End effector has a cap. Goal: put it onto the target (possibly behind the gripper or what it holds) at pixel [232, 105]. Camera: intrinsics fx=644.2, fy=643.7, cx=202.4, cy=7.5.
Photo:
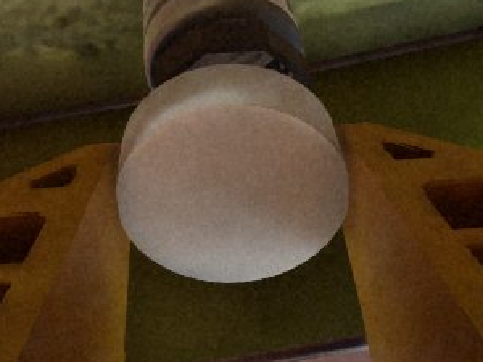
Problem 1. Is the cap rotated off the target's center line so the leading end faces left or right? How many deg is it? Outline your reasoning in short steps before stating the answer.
Leading end at (229, 153)
10 mm back along its center line: (232, 199)
If it were straight, that would be at (237, 206)
The difference has a component of 3.7 px left
At about 7.08 px/mm, that's 3.7 / 7.08 = 0.5 mm
Its back end leans asin(0.5 / 10) = 3° that way, so its leading end points right
Final answer: Right, 3°

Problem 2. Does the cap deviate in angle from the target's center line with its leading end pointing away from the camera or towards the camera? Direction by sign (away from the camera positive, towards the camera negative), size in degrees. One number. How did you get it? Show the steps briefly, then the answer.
If it were straight, the cap would be seen about 48° from end-on
It's seen about 40° from end-on
Its back end leans 48 - 40 = 8° towards the camera, so its leading end points away from the camera
Final answer: 8
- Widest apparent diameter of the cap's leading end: 214 px
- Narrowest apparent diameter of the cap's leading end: 168 px
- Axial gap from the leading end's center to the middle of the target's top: 11.4 mm
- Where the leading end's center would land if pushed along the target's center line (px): (221, 102)
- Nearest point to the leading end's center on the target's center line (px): (241, 155)
